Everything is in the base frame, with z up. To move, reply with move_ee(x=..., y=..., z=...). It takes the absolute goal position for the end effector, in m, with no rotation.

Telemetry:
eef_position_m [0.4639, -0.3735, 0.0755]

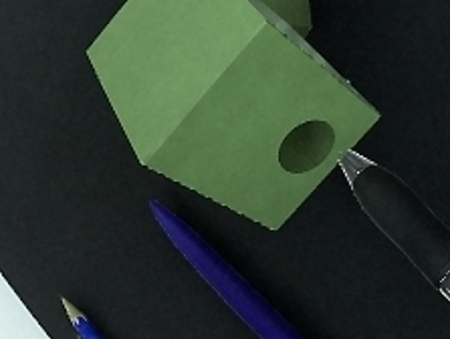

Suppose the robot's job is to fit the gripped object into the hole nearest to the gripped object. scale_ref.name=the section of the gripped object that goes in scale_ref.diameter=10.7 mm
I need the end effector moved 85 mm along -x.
move_ee(x=0.3789, y=-0.3735, z=0.0755)
